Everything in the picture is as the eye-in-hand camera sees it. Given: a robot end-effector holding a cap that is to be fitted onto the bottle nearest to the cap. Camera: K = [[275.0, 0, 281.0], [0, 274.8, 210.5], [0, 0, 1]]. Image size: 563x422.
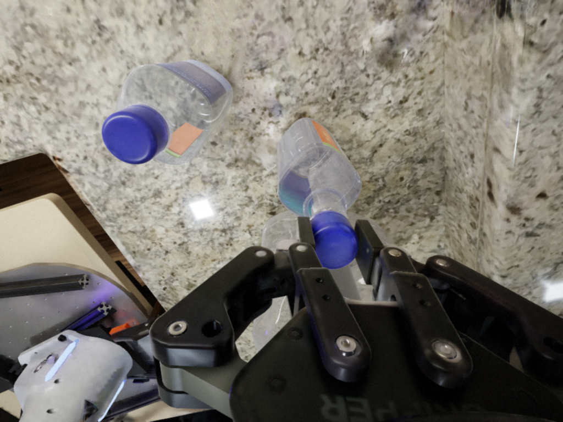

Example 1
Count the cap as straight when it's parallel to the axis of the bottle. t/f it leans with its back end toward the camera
true
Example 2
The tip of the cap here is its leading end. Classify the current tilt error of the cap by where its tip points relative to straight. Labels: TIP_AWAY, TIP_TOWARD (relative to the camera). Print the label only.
TIP_AWAY
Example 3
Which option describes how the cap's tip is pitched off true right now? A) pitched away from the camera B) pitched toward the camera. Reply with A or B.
A
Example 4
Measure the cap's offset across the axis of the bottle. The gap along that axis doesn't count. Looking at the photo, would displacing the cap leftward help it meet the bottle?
No
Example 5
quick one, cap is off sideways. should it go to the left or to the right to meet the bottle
to the right
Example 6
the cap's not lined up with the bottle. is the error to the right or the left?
to the left
